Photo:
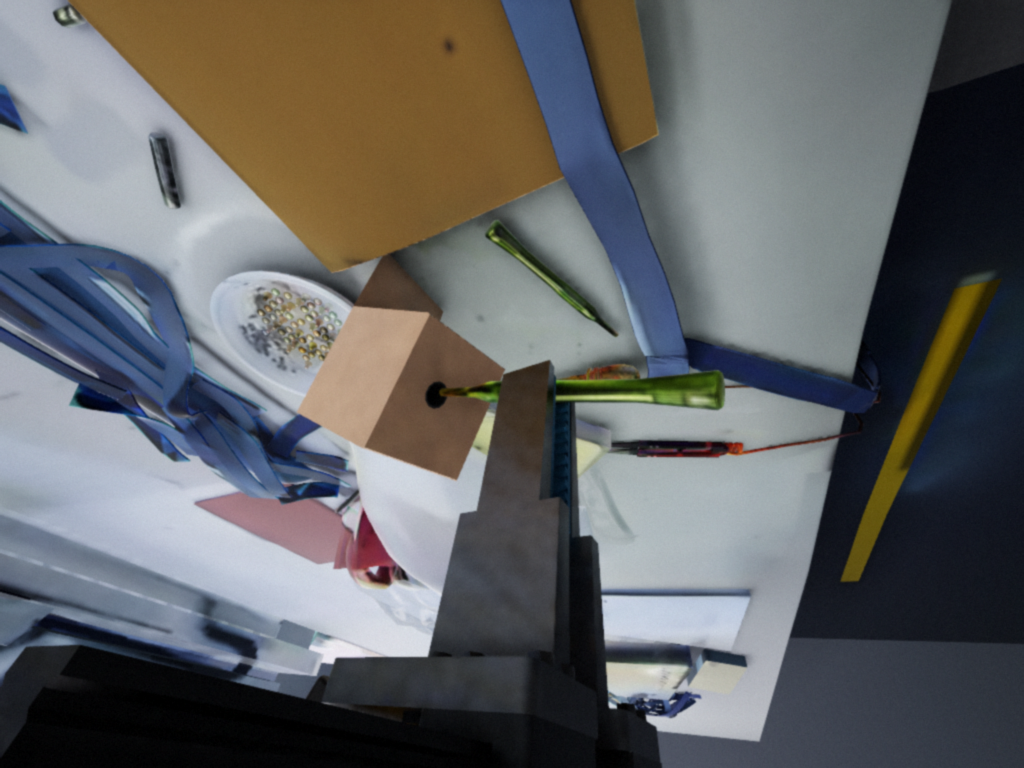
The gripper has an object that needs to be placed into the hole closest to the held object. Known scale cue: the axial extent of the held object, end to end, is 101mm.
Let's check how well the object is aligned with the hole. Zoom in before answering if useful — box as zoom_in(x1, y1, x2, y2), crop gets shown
zoom_in(400, 360, 500, 460)
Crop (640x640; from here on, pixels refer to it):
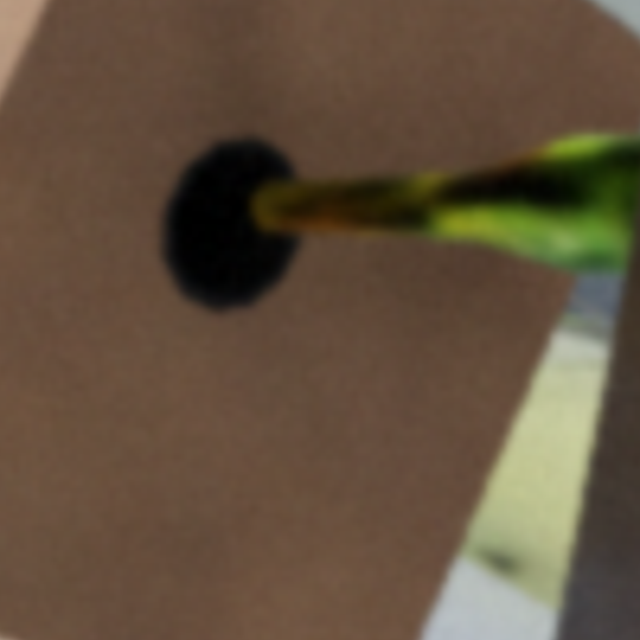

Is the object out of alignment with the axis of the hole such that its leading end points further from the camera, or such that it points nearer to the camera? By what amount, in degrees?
4 degrees nearer

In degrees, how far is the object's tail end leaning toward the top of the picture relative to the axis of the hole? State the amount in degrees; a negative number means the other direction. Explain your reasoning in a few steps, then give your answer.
Leading end at (270, 207)
20 mm back along its center line: (516, 204)
If it were straight, that would be at (485, 269)
The difference has a component of 71.1 px toward the top of the picture
At about 17.33 px/mm, that's 71.1 / 17.33 = 4.1 mm
Its tail end leans asin(4.1 / 20) = 12° that way, so its leading end points toward the bottom of the picture
So: 12

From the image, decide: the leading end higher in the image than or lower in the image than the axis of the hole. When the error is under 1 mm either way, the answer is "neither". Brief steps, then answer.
Leading end at (270, 207), hole at (235, 224)
Gap along the axis ≈ 2.7 mm
Pushed straight in, it lands at (243, 199)
Its miss has a component of 26.5 px toward the top of the picture
Scale that way ≈ 15.89 px/mm
Offset = 26.5 / 15.89 = 1.7 mm
So: higher

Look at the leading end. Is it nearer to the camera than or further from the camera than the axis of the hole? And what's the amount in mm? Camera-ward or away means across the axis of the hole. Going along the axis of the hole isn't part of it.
0.1 mm further

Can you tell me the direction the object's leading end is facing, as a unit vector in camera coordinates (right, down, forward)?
[-0.81, 0.02, 0.58]

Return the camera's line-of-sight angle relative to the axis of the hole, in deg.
39
